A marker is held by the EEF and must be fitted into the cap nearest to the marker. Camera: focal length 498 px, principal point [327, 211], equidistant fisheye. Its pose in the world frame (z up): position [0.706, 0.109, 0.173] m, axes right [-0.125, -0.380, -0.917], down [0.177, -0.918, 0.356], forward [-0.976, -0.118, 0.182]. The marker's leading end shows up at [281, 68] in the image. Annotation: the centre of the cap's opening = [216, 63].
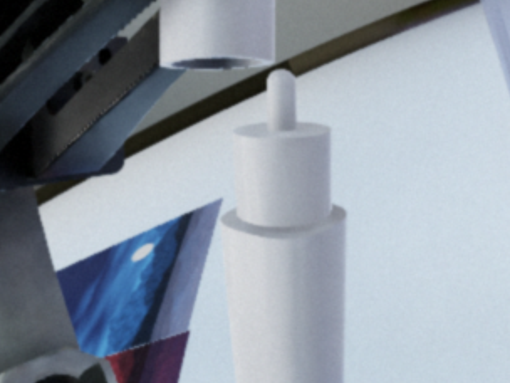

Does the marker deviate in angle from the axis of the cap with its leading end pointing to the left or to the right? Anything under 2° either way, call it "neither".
neither
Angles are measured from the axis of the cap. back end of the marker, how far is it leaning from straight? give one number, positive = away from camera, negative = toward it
+9°
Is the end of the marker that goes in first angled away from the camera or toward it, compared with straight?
toward
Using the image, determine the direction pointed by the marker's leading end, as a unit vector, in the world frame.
[0.15, 0.91, -0.40]
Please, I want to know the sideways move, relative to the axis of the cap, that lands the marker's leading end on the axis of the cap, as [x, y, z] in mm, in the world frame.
[-7.1, 3.6, 8.8]
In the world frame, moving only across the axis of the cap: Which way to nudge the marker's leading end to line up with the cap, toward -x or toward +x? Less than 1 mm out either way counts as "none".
-x
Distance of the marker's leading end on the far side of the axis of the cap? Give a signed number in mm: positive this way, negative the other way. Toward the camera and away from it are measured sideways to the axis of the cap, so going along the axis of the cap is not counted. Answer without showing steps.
-10
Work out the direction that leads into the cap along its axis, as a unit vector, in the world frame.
[0.00, 0.93, -0.38]
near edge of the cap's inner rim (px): [213, 57]
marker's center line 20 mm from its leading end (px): [285, 251]
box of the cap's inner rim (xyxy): [170, 57, 262, 68]
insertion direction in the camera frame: [-0.01, -0.98, -0.18]
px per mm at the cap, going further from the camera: 1.1
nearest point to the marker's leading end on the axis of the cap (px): [216, 78]
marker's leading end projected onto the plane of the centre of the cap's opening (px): [281, 51]
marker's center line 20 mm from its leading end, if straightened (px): [284, 261]
